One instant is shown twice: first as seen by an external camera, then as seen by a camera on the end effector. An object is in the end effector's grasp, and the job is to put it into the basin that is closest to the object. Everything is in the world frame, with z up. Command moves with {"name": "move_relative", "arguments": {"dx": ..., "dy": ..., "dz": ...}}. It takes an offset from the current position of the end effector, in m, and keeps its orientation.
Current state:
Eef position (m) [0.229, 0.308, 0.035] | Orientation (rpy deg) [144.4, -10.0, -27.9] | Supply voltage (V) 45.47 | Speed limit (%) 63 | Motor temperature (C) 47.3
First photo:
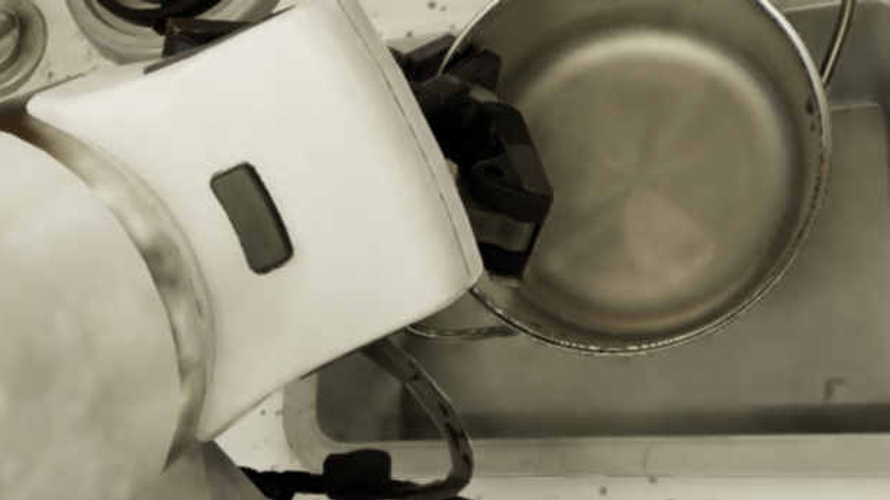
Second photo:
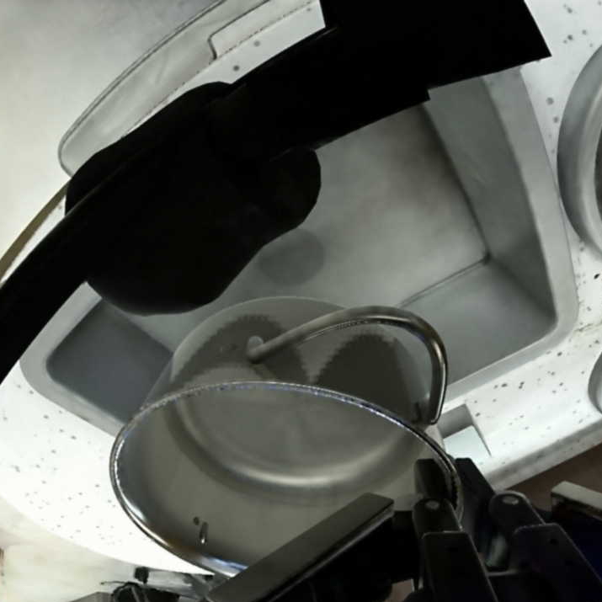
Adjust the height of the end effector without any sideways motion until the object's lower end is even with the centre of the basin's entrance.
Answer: {"name": "move_relative", "arguments": {"dx": 0.000, "dy": 0.000, "dz": -0.022}}
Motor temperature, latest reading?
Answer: 47.3 C
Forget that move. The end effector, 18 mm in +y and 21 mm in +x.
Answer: {"name": "move_relative", "arguments": {"dx": 0.021, "dy": 0.018, "dz": 0.000}}
